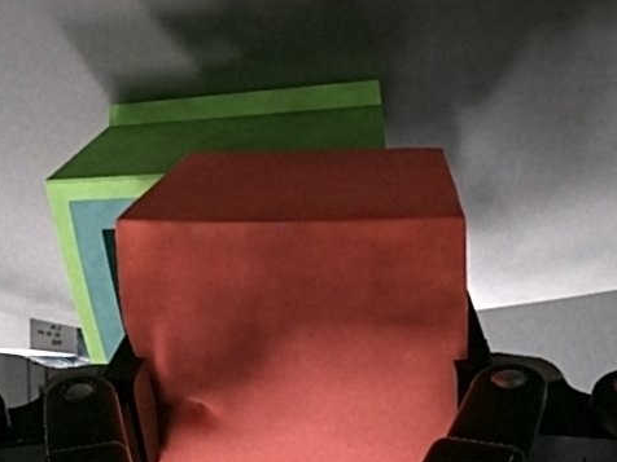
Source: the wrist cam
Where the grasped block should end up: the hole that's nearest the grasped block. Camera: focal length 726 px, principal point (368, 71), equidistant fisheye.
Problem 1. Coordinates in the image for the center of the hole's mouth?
(236, 335)

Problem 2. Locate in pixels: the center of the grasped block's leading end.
(321, 277)

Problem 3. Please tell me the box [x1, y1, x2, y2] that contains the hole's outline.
[99, 215, 366, 429]

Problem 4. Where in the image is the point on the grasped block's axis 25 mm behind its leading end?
(316, 322)

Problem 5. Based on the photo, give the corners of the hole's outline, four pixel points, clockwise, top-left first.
(99, 229), (342, 215), (366, 424), (151, 429)

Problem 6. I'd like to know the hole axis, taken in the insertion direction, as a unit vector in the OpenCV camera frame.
[-0.01, -0.20, 0.98]

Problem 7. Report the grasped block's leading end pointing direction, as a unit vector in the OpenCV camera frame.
[-0.01, -0.12, 0.99]

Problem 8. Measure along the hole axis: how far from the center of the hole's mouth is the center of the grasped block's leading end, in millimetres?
5 mm

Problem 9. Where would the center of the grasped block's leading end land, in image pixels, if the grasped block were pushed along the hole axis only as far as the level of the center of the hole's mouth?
(322, 267)

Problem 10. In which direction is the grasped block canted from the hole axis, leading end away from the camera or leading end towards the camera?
Away

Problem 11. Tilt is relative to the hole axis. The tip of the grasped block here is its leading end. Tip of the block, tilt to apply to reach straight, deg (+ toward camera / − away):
5°

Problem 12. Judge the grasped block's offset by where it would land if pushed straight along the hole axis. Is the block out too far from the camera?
No

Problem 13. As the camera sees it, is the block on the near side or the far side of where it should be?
the near side

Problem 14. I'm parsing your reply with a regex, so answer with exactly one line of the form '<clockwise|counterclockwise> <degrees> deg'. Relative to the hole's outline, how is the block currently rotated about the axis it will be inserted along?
clockwise 3 deg

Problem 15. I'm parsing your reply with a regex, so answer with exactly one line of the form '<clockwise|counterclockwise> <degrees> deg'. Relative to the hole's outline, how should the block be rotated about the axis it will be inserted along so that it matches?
counterclockwise 3 deg

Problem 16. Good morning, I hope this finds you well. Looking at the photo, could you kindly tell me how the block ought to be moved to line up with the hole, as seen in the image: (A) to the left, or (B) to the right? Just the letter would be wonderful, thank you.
A

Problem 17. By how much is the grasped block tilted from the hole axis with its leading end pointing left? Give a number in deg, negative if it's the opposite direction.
-1
